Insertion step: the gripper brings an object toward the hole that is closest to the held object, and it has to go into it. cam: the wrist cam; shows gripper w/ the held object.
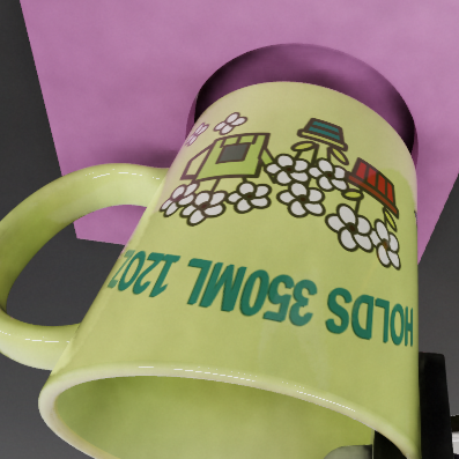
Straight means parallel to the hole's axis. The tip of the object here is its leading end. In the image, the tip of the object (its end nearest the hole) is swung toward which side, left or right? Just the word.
right
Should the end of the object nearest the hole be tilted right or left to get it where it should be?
left
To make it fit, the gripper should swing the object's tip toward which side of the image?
Left
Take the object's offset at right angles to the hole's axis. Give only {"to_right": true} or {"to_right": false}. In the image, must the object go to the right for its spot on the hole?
{"to_right": false}
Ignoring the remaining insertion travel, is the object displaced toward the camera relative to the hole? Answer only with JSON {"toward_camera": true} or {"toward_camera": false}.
{"toward_camera": false}
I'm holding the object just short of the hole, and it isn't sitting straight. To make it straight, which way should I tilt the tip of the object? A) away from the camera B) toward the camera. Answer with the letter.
A
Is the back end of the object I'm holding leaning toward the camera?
No.
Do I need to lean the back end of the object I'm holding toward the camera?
Yes.
